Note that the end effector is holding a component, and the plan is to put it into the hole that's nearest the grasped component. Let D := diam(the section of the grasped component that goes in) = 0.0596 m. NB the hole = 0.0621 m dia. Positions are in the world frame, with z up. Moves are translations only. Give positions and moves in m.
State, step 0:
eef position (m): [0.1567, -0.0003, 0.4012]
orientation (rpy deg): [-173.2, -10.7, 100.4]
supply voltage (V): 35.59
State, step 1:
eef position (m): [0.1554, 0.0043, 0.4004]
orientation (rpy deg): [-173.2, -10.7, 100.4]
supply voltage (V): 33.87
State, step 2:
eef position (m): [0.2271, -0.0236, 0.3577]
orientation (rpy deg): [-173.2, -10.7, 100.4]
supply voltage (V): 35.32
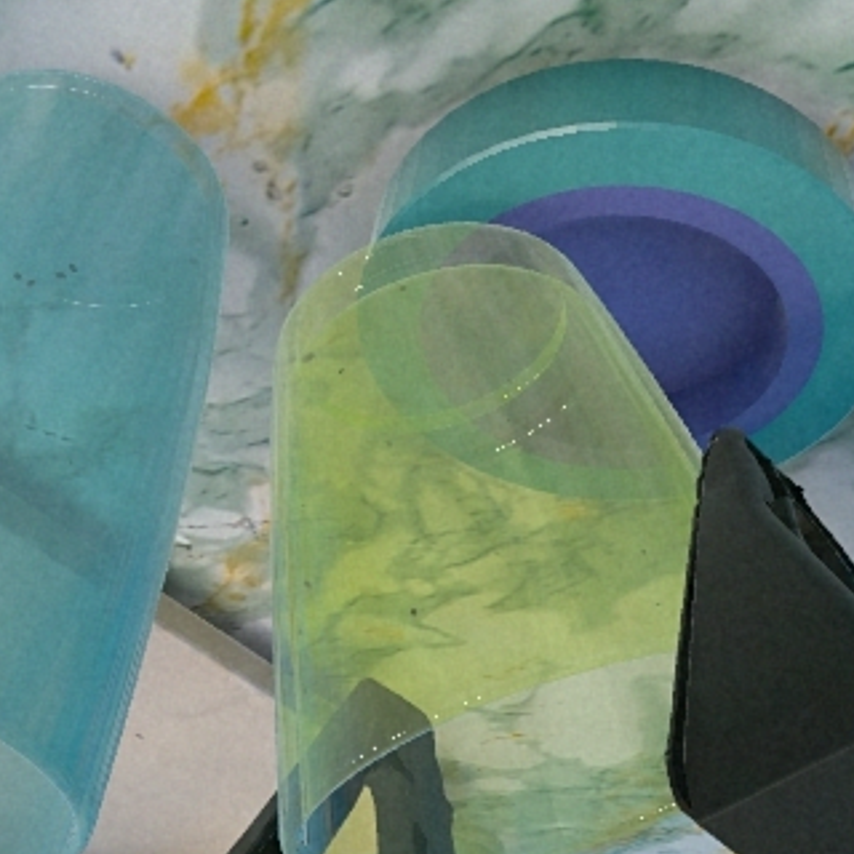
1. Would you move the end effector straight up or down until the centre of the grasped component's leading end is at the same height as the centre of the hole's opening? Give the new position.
[0.2271, -0.0236, 0.3484]
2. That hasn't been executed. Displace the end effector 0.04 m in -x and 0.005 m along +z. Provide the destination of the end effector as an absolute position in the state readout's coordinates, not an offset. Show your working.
Now at [0.2271, -0.0236, 0.3577]
Move by [-0.0400, 0.0000, 0.0050]
x: 0.2271 - 0.0400 = 0.1871
y: -0.0236 + 0.0000 = -0.0236
z: 0.3577 + 0.0050 = 0.3627
Answer: [0.1871, -0.0236, 0.3627]
